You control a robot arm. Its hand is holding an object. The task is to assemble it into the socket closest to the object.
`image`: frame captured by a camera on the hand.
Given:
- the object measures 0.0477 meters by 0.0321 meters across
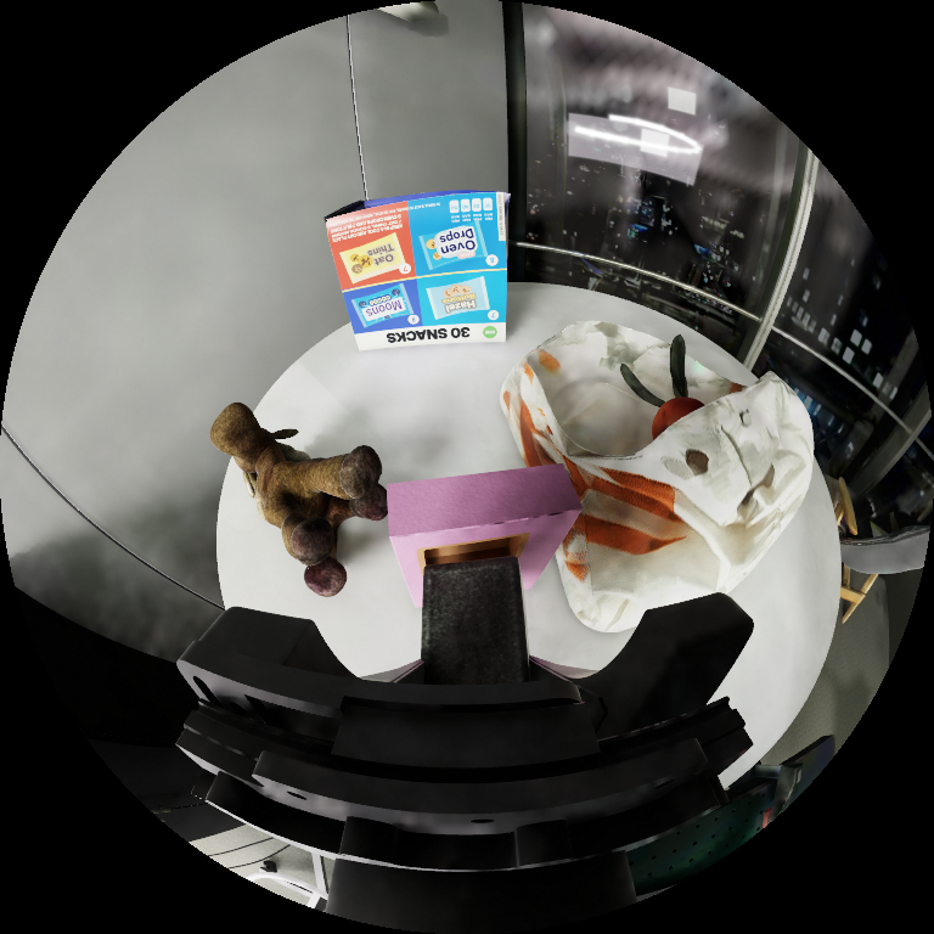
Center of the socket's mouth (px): (472, 557)
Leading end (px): (475, 570)
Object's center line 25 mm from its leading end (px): (477, 616)
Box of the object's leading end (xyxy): [423, 553, 522, 584]
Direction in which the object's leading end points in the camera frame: [-0.02, -0.76, 0.64]
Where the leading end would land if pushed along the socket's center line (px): (472, 557)

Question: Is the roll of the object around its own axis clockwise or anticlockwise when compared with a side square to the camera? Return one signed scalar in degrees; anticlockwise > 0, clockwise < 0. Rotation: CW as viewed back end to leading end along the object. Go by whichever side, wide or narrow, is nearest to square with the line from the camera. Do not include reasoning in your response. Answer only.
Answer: +11

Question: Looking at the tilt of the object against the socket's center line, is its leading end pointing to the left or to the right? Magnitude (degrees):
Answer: 9° right

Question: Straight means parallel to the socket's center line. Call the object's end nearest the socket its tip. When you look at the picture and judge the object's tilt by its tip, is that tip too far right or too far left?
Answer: The tip is too far right.

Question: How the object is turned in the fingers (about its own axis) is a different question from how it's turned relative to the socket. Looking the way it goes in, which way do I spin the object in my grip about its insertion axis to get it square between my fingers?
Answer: Clockwise

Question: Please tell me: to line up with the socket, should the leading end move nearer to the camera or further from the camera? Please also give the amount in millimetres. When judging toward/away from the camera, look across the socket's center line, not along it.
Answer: 0.7 mm nearer

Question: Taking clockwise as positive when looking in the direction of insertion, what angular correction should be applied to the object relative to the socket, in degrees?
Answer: 15°

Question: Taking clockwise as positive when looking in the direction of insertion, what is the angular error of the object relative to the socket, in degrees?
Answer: -15°
